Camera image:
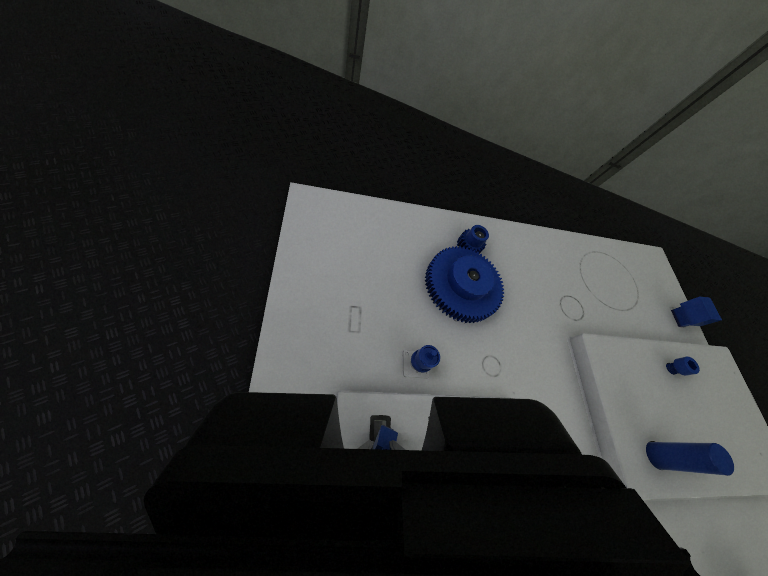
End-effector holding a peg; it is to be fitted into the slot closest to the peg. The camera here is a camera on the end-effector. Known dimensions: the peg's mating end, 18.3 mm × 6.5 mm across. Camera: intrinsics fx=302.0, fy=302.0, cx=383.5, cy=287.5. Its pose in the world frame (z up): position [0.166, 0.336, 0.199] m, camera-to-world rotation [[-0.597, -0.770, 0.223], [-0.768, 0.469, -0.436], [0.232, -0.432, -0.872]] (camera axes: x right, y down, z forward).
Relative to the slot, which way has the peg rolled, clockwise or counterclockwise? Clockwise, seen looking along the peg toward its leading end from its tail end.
clockwise
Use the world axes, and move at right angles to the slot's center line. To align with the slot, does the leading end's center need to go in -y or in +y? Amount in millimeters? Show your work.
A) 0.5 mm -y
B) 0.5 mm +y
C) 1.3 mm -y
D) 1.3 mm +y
Move right ≈ 0.0 mm, along [-0.61, -0.79, 0.00]
Move down in the image ≈ -2.2 mm, along [-0.79, 0.61, 0.00]
y: 0.0 × -0.79 + -2.2 × 0.61 = -1.3 mm
=> C
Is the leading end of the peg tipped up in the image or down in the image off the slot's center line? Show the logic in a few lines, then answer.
Leading end at [381, 443]
10 mm back along its center line: [381, 448]
If it were straight, that would be at [385, 443]
The difference has a component of 5.2 px down in the image
At about 2.18 px/mm, that's 5.2 / 2.18 = 2.4 mm
Its tail end leans asin(2.4 / 10) = 14° that way, so its leading end points up in the image
=> up
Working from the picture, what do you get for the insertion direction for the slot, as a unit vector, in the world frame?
[0.00, 0.00, -1.00]
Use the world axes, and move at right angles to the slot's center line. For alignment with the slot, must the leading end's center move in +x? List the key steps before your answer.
Move right ≈ 0.0 mm, along [-0.61, -0.79, 0.00]
Move down in the image ≈ -2.2 mm, along [-0.79, 0.61, 0.00]
x: 0.0 × -0.61 + -2.2 × -0.79 = 1.7 mm
=> yes
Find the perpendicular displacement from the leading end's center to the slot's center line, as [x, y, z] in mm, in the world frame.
[1.8, -1.3, 0.0]
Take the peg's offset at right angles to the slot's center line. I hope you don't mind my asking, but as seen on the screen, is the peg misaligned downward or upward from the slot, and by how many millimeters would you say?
Downward, 2.2 mm
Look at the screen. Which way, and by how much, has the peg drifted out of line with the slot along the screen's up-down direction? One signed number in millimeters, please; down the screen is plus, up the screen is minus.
+2.2 mm
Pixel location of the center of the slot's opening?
[380, 438]
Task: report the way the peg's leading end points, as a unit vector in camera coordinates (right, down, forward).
[-0.01, 0.22, 0.98]
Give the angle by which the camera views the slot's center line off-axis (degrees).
13
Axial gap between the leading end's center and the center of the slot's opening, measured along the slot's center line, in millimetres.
Hard to tell from nearly end-on: roughly 0 to 9 mm. A side view would help.
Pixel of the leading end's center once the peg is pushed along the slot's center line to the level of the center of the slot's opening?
[380, 443]
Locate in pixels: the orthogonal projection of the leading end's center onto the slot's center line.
[381, 438]
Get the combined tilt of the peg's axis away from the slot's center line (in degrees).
19
